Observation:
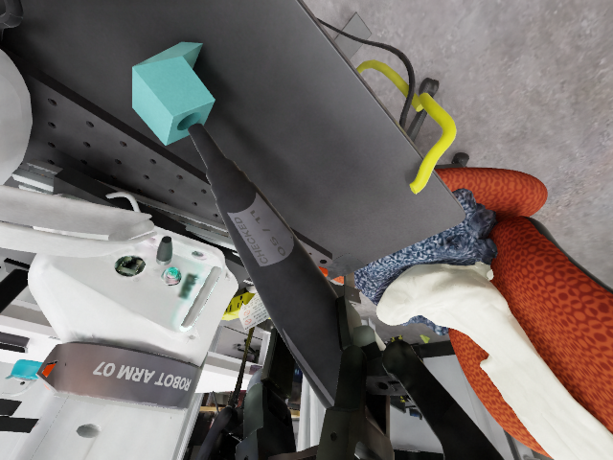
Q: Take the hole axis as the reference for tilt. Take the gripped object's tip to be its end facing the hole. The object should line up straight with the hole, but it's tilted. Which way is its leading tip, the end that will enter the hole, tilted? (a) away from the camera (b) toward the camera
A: a
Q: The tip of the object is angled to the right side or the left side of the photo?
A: It is angled to the right side.
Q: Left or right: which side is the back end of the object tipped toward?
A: Left
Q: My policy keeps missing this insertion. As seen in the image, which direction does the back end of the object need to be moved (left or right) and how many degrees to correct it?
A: Right, 8 degrees
